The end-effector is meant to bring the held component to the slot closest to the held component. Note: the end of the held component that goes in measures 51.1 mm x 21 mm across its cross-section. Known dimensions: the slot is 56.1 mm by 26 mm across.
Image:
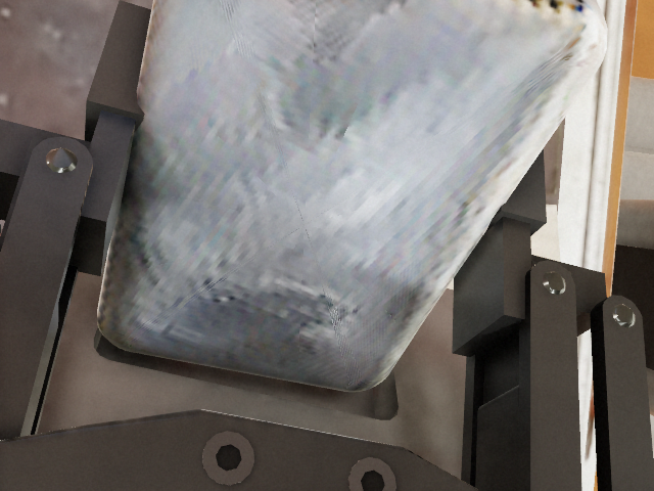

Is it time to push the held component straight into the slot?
Not yet. Tilt the held component's back end 13 degrees to the far side, pivoting on its leading end. Shift the held component 2.1 mm right and 2.0 mm to the far side. Then push it straight in.
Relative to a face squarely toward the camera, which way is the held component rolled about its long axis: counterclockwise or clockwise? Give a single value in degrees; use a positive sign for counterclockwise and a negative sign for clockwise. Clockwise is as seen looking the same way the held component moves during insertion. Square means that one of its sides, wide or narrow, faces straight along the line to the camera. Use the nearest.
10
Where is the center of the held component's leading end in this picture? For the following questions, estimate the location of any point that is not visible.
(246, 332)
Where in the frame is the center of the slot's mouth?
(255, 342)
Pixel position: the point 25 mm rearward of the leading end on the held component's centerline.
(278, 240)
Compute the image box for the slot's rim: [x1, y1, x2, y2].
[87, 265, 401, 424]
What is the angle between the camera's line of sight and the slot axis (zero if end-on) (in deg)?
50 degrees
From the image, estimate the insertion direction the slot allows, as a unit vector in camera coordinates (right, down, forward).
[-0.31, 0.80, 0.52]
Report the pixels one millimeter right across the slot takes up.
5.3
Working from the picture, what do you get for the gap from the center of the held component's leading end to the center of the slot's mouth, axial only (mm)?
3.3 mm
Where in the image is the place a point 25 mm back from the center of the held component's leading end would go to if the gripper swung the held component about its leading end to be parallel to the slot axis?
(285, 220)
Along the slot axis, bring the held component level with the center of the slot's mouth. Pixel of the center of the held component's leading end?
(242, 345)
